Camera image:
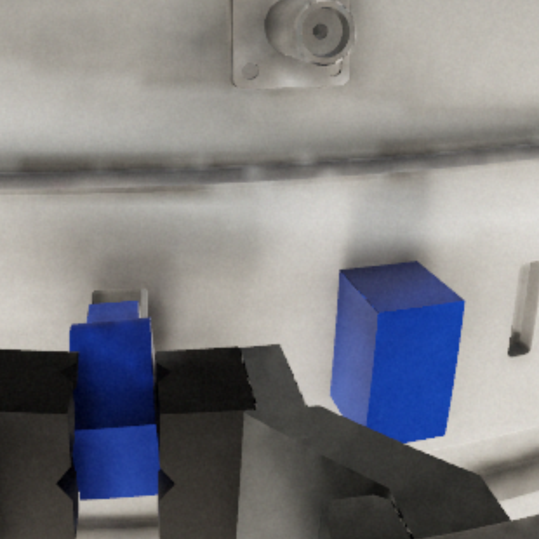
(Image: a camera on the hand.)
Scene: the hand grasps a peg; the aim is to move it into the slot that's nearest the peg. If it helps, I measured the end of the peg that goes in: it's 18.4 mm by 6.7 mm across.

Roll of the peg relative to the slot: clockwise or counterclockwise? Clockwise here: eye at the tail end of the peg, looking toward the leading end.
counterclockwise

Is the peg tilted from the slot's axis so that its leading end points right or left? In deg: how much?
right, 4 deg

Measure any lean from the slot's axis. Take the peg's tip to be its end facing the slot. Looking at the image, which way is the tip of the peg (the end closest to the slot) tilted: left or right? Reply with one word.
right

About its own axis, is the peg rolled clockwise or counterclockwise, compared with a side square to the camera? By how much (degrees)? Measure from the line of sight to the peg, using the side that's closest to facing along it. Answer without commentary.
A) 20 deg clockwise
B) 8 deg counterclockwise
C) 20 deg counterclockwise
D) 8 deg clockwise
B

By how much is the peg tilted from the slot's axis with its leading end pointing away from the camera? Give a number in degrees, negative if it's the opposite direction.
+1

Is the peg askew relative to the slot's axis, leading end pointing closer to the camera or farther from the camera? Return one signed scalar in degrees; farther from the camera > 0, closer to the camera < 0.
+1

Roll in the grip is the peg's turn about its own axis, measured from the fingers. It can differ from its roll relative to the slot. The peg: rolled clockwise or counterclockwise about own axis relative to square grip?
counterclockwise

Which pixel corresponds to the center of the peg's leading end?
(121, 362)

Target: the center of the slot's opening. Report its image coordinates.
(120, 351)

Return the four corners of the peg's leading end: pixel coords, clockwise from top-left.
(88, 304), (138, 299), (151, 415), (104, 419)

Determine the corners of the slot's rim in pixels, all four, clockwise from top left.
(91, 290), (147, 288), (148, 407), (96, 410)

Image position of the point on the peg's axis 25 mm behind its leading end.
(117, 463)

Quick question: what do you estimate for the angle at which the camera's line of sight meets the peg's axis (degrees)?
27 deg

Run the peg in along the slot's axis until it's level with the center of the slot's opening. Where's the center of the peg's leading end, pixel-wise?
(120, 352)

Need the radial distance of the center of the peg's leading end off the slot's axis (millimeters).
0.2 mm

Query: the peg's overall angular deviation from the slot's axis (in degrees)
4 deg
